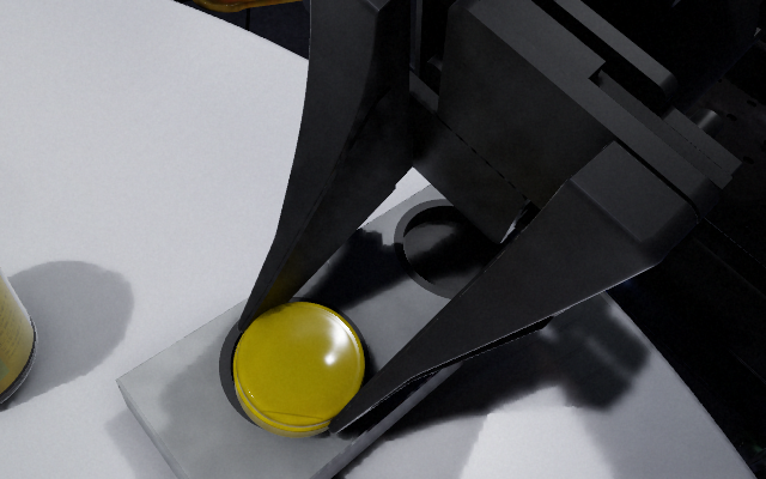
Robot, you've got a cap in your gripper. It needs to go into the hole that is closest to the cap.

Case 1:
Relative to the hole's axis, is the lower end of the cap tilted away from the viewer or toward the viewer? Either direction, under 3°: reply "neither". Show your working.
If it were straight, the cap would be seen about 24° from end-on
It's seen about 18° from end-on
Its top leans 24 - 18 = 6° toward the viewer, so its lower end points away from the viewer
Answer: away
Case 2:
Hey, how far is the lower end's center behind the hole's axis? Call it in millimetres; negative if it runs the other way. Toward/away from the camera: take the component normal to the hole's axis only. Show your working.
Lower end at [297, 375], hole at [296, 361]
Gap along the axis ≈ 4.0 mm
Pushed straight in, it lands at [296, 380]
Its miss has a component of 19.0 px toward the viewer
Scale that way ≈ 2.81 px/mm
Offset = 19.0 / 2.81 = 6.8 mm
Answer: -6.8
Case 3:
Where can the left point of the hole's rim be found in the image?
[231, 355]
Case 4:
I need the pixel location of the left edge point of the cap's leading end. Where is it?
[234, 368]
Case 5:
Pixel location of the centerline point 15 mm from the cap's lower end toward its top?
[302, 360]
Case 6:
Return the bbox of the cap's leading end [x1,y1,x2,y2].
[234, 317, 357, 438]
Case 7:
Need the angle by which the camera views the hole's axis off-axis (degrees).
26°
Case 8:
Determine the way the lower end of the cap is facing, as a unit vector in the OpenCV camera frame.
[-0.22, 0.49, 0.85]
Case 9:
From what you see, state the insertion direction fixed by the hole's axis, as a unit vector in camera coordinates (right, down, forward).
[-0.15, 0.60, 0.79]
